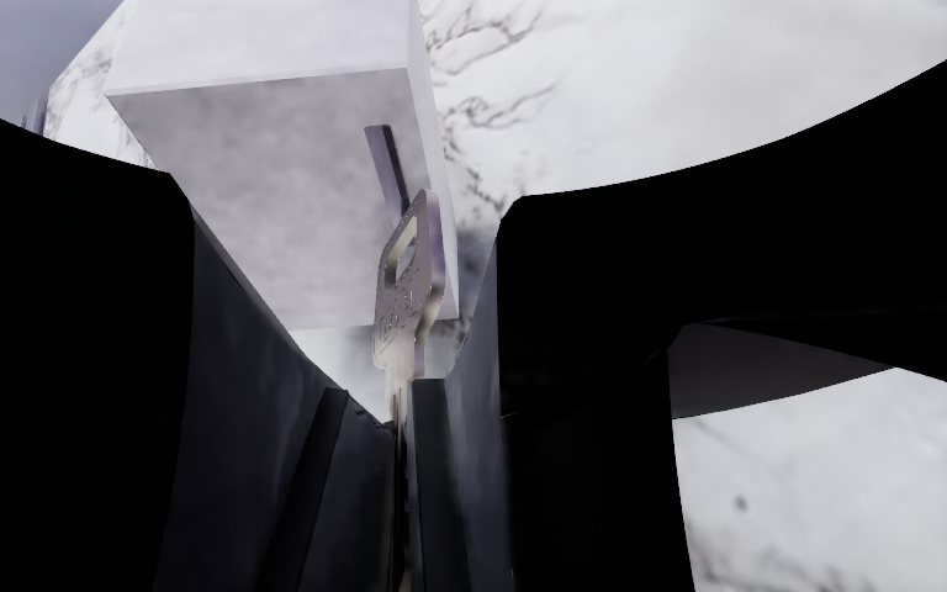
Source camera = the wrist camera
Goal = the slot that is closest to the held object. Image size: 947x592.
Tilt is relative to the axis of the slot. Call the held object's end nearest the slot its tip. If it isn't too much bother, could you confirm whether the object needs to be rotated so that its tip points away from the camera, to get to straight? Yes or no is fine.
Yes
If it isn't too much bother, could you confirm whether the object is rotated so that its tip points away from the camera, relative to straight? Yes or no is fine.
No
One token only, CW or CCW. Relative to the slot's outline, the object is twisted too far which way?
CW
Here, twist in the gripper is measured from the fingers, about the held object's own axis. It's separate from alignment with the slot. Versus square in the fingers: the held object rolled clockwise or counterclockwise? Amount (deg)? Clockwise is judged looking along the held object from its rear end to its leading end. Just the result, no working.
20 degrees clockwise
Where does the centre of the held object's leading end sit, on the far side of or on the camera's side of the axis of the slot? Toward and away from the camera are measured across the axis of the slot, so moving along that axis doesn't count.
Far side
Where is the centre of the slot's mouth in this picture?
(395, 192)
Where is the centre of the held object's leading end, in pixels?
(406, 221)
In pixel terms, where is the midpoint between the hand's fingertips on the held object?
(405, 407)
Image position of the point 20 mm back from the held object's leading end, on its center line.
(404, 344)
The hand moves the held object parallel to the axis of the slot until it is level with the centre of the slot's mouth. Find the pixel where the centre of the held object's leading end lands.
(406, 208)
